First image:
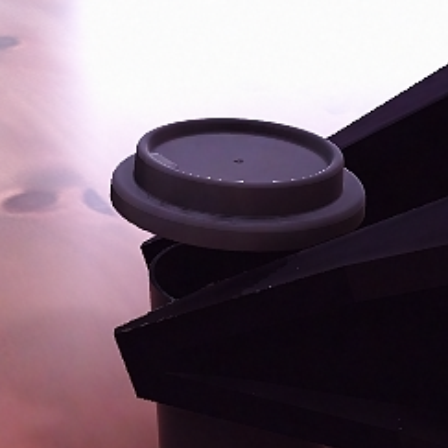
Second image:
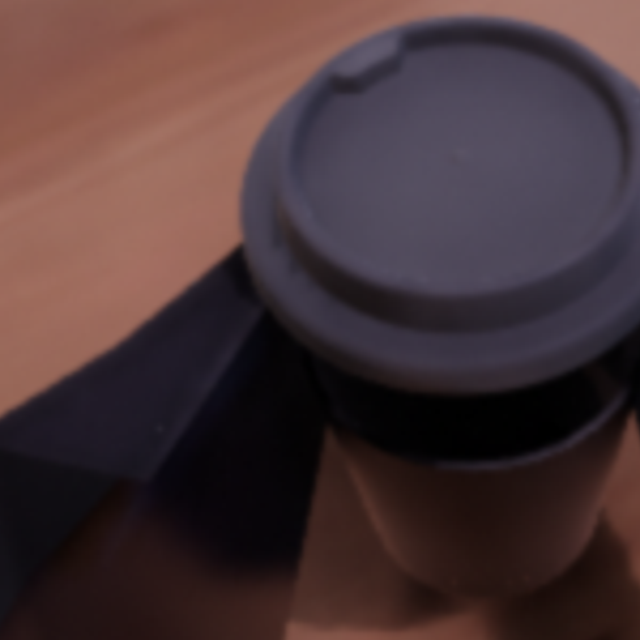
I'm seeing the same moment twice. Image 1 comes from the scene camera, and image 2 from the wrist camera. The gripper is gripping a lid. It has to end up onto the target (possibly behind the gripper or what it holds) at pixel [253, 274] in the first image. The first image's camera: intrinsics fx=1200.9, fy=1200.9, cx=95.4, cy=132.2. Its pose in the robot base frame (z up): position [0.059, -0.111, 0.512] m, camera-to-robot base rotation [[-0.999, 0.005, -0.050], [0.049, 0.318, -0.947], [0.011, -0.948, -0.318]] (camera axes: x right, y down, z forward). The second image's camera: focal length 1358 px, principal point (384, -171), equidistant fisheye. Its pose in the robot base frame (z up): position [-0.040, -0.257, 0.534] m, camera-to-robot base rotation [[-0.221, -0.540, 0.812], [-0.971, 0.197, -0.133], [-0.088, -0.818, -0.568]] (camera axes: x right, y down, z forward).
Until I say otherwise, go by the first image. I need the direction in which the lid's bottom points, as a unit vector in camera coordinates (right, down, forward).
[-0.03, 0.95, 0.32]
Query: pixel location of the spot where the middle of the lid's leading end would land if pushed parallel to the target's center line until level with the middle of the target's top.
(232, 273)
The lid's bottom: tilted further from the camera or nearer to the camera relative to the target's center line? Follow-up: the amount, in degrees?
0°
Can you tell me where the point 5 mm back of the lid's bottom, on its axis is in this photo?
(238, 168)
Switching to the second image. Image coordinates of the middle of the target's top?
(475, 314)
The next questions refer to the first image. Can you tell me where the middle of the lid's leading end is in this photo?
(235, 200)
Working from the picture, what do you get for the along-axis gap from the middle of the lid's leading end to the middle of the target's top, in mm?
12
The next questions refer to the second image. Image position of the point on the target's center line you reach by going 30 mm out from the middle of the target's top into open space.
(458, 74)
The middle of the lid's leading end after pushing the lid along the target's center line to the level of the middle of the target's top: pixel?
(470, 287)
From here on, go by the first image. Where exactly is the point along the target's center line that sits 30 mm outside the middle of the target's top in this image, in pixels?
(264, 78)
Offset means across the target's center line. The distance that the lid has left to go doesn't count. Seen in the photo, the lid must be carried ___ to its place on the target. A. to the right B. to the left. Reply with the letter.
A
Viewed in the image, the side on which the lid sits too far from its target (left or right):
Left
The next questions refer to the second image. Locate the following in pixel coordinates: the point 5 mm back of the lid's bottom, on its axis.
(461, 166)
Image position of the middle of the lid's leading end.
(464, 205)
